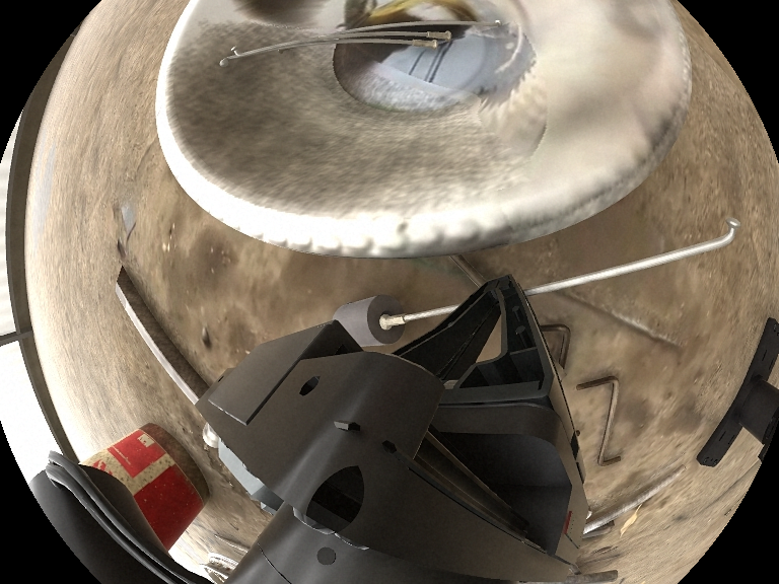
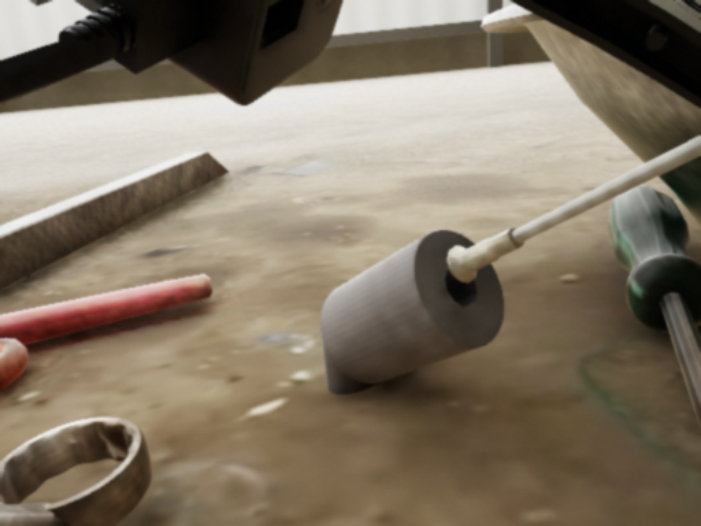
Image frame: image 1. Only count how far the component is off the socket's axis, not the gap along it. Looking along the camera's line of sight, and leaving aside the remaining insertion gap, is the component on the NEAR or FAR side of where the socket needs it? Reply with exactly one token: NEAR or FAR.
NEAR

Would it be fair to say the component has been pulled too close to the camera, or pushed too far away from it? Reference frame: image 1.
pulled

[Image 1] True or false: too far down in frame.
True

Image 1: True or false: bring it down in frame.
False

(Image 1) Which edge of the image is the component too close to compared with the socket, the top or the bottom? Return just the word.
bottom
